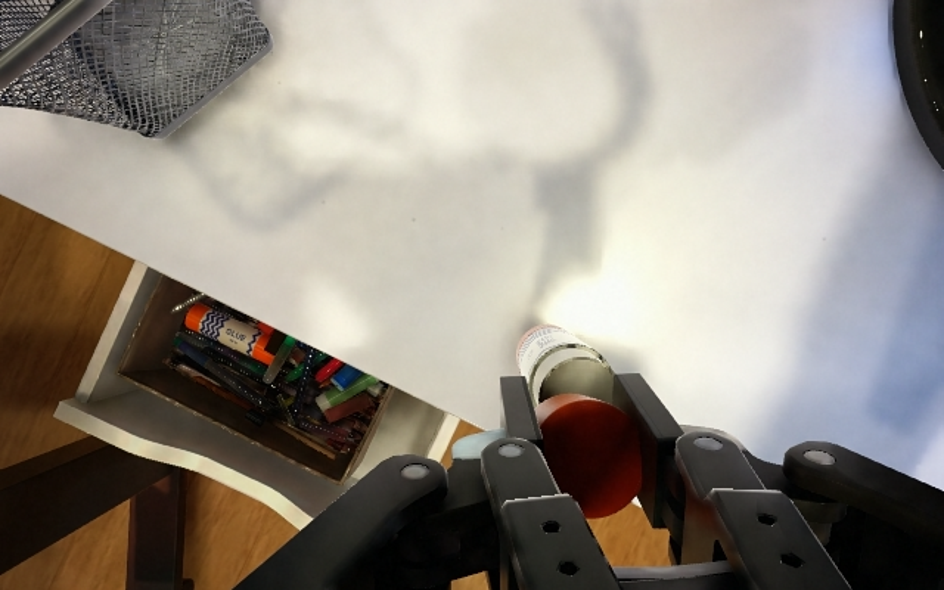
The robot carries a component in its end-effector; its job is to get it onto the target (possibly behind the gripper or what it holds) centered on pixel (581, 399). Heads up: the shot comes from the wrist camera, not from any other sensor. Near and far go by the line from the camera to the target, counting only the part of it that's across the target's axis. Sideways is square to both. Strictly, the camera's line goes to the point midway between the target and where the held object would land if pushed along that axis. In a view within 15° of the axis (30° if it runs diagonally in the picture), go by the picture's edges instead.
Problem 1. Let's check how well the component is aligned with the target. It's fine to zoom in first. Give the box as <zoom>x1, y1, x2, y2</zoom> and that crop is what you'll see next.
<zoom>420, 300, 680, 560</zoom>
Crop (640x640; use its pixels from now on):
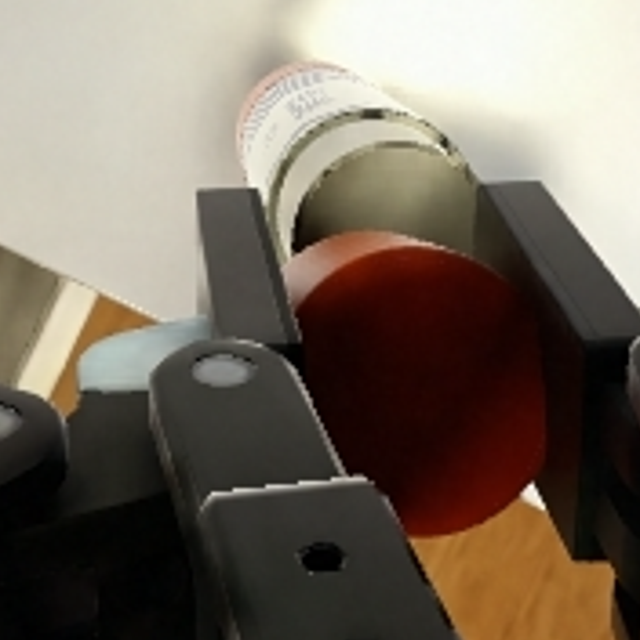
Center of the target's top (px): (396, 245)
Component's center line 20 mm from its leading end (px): (410, 385)
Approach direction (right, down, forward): [0.02, -0.03, 1.00]
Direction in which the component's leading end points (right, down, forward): [-0.02, 0.11, 0.99]
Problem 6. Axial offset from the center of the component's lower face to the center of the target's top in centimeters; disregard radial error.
Unclear from nearly end-on: about 0 to 1.1 cm. A side view would help.
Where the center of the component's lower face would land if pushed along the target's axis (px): (363, 341)
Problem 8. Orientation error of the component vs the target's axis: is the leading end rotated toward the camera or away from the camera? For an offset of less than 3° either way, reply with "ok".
Away
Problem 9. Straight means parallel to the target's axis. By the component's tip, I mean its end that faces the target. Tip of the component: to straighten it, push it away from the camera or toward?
Toward
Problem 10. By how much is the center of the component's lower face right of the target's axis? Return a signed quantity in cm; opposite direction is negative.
-0.9
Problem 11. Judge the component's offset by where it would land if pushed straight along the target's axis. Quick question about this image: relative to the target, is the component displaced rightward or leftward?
It's displaced leftward.
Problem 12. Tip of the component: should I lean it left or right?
Right.
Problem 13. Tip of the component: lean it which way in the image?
Right
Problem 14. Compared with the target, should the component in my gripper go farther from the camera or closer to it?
It should go closer to the camera.
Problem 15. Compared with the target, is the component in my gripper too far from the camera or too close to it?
It's too far from the camera.
